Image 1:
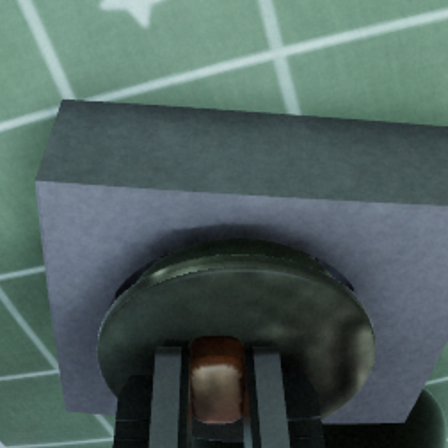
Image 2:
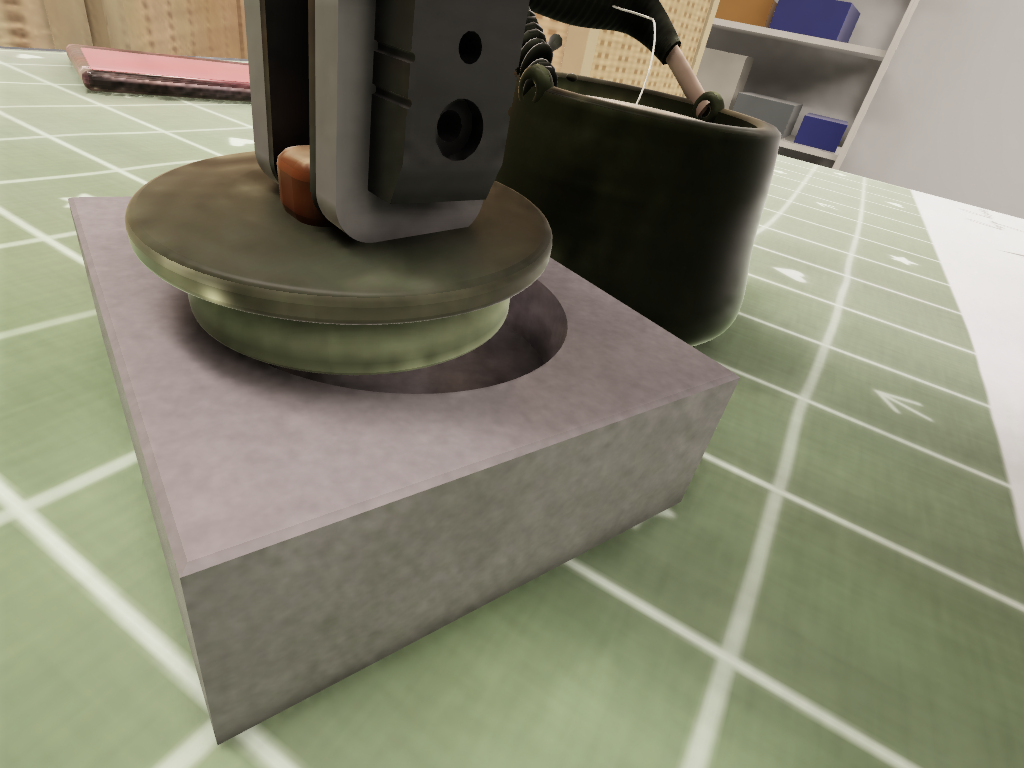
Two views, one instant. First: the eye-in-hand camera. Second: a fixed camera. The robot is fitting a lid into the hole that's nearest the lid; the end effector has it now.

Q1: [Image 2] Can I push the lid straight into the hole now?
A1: Not yet. Tilt the lid's rear end 2.9° right, pivoting on its leading end. Shift the lid 6.2 mm right and 3.9 mm farther from the camera. Then slide it straight in.
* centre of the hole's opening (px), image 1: [235, 332]
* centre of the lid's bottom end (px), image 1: [235, 319]
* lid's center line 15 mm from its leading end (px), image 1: [236, 370]
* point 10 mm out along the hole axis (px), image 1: [236, 367]
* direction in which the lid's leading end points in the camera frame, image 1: [0.00, -0.54, 0.84]
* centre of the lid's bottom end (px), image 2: [360, 289]
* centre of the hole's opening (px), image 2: [397, 292]
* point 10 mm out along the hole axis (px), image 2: [401, 237]
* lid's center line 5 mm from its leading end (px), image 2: [359, 261]
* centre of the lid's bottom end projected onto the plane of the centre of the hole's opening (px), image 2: [359, 299]
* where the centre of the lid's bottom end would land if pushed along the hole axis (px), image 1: [235, 313]
